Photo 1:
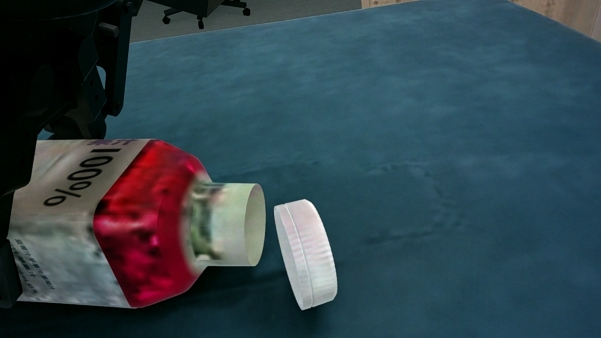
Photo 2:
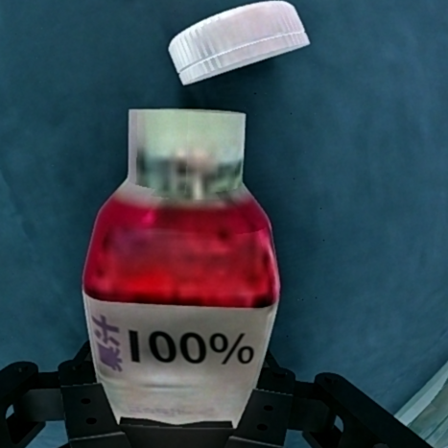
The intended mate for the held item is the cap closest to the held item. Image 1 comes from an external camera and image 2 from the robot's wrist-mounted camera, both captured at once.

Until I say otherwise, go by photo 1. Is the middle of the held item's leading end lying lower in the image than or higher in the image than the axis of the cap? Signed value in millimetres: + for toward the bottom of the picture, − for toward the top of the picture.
-15.3
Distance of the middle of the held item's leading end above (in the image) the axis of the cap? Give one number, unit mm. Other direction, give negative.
15.3
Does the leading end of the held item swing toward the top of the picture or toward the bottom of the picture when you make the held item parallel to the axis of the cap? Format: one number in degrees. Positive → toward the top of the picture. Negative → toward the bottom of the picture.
15.7
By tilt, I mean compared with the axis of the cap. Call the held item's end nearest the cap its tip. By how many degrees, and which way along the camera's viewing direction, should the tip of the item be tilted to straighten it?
18.2° away from the camera
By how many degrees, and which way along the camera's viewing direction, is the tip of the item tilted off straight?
18.2° toward the camera
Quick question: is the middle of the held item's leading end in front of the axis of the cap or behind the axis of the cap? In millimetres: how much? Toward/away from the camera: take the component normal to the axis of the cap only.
14.9 mm behind
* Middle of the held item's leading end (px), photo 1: (256, 224)
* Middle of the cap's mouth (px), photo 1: (288, 257)
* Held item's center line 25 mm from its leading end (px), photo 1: (198, 223)
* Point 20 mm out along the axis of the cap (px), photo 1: (235, 271)
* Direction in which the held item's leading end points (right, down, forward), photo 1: [0.98, 0.00, -0.18]
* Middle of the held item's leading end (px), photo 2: (187, 109)
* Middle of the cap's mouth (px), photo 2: (245, 61)
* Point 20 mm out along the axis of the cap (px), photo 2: (268, 124)
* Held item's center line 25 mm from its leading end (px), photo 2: (184, 190)
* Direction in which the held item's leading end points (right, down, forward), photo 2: [0.02, -0.87, -0.49]
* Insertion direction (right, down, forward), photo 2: [-0.38, -0.82, -0.43]
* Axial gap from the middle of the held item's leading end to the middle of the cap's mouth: 7.6 mm
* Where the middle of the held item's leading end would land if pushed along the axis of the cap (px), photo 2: (177, 85)
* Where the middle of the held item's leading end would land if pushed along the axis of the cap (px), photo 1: (275, 219)
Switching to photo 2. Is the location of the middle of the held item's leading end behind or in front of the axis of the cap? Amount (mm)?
3.6 mm in front
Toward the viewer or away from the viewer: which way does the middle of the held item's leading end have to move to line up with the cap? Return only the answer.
Away
